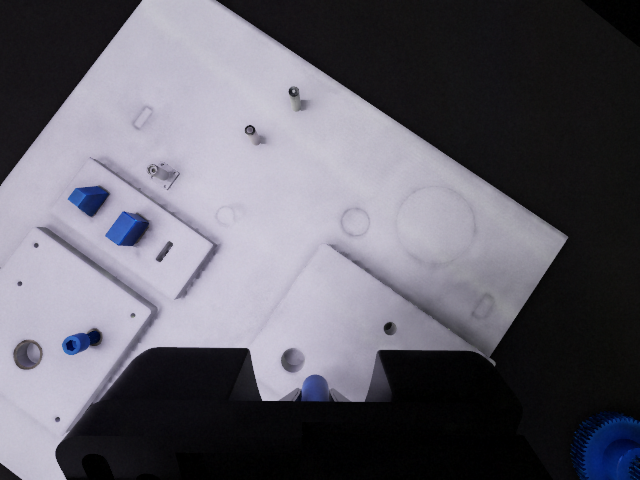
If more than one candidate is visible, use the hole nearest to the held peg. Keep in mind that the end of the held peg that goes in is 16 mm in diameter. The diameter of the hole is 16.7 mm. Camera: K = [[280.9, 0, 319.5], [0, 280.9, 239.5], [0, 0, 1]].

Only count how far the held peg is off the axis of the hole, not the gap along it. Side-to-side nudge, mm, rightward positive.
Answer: -17 mm
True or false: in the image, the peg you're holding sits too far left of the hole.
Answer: False
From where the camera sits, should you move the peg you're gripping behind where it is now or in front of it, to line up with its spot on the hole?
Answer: In front
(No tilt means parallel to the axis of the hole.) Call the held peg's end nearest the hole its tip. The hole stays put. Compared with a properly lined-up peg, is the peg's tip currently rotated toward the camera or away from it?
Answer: The tip is rotated 6° away from the camera.
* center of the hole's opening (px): (293, 360)
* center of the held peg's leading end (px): (315, 388)
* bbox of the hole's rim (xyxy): [281, 348, 304, 372]
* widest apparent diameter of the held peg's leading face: 28 px
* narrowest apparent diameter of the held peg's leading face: 26 px
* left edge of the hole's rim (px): (281, 358)
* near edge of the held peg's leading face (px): (317, 374)
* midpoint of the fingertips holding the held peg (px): (313, 395)
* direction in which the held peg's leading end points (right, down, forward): [-0.01, 0.15, 0.99]
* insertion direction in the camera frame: [0.00, 0.05, 1.00]
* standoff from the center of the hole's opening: 29 mm
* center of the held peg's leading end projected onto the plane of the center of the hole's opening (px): (316, 368)
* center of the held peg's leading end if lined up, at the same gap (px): (288, 378)
